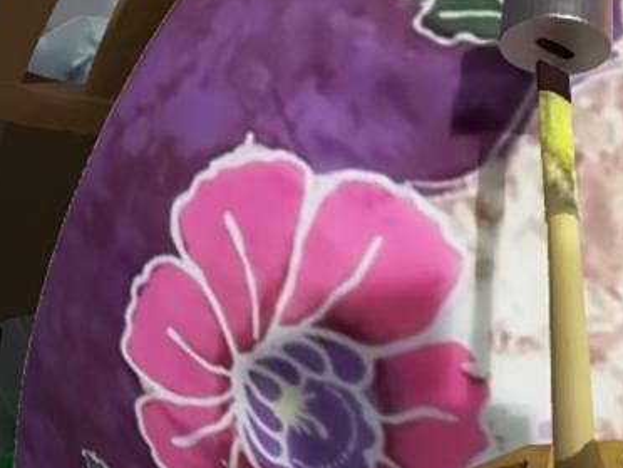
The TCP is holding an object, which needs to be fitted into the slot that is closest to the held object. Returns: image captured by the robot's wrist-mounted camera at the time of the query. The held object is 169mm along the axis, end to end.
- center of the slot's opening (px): (555,48)
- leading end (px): (552,66)
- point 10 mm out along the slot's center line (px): (553,84)
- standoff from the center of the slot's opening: 1.6 mm
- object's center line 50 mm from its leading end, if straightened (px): (541,267)
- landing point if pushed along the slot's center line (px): (552,61)

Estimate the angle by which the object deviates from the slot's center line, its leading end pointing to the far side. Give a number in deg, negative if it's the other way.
+8

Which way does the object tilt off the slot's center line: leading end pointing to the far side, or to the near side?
far side

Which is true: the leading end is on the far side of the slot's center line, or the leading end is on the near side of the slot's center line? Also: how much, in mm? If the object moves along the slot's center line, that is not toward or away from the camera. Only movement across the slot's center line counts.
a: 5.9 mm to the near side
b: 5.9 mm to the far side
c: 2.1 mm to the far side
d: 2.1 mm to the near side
b

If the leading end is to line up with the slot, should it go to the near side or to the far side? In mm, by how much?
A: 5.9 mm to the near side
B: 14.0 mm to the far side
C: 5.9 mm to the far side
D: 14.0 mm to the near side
A

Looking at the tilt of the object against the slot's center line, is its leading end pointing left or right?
left

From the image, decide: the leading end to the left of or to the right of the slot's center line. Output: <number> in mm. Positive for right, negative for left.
-0.4
